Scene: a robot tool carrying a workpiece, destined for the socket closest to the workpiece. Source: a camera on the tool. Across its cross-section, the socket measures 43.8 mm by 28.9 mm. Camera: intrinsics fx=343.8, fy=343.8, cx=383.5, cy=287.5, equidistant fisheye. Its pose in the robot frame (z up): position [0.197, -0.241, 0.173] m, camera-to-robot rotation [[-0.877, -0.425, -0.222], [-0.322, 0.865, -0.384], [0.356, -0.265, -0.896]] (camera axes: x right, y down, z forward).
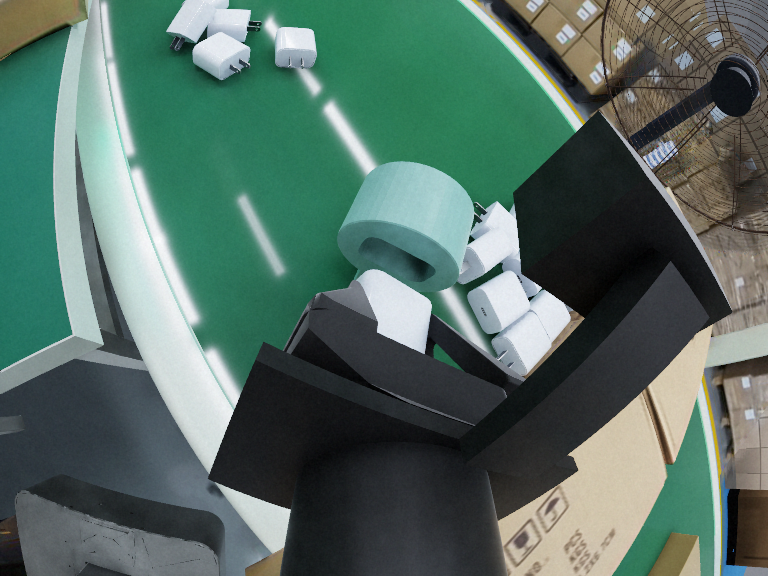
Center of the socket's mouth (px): [396, 261]
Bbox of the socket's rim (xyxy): [358, 237, 435, 282]
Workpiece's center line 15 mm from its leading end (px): [386, 318]
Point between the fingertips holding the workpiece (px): [389, 307]
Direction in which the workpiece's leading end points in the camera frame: [0.20, -0.75, 0.63]
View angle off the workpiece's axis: 52°
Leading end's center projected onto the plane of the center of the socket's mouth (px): [403, 262]
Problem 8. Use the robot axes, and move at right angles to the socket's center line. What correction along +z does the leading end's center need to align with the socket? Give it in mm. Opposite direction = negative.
-3
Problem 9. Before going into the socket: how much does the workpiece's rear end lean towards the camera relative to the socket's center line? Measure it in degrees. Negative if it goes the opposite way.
+16
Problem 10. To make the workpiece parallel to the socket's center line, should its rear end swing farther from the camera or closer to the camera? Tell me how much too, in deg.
16° farther
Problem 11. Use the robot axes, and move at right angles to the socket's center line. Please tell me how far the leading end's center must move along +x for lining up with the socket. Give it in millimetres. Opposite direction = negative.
+4
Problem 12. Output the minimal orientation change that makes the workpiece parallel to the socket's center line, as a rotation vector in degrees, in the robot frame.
[-17, 0, 0]
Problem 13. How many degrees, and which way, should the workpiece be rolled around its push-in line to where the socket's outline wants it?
7° counterclockwise.
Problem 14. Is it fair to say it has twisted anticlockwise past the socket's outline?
No
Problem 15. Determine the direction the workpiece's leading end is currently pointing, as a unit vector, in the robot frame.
[0.01, -0.96, -0.29]
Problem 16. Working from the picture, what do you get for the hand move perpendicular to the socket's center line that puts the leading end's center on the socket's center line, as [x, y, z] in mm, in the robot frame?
[3.6, 0.0, -3.1]
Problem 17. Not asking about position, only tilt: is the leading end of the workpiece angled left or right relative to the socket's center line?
Left
